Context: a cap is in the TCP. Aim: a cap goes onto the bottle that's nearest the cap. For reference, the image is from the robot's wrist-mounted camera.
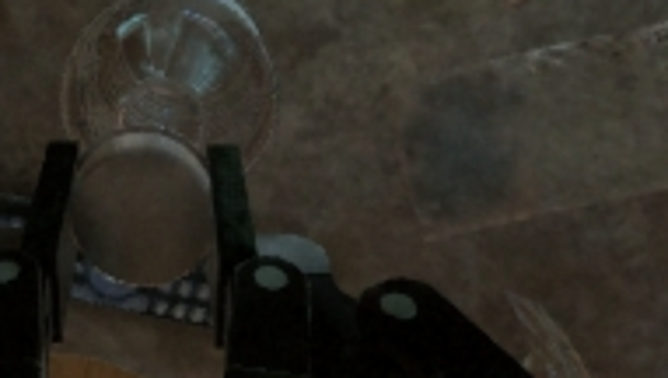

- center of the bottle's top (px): (158, 134)
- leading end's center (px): (143, 194)
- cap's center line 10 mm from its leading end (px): (139, 211)
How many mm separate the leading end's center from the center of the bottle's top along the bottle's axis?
Can't tell exactly at this size: about 19 to 39 mm. A closer look would settle it.
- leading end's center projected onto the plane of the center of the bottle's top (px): (154, 151)
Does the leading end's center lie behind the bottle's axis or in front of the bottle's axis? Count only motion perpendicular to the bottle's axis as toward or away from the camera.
behind
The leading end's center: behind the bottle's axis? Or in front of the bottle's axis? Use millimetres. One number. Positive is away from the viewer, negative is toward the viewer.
+4
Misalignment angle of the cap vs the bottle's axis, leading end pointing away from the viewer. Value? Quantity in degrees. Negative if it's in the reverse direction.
+1
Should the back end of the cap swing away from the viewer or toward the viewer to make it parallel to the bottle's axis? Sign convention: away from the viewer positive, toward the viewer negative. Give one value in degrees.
+1
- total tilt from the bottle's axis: 1°
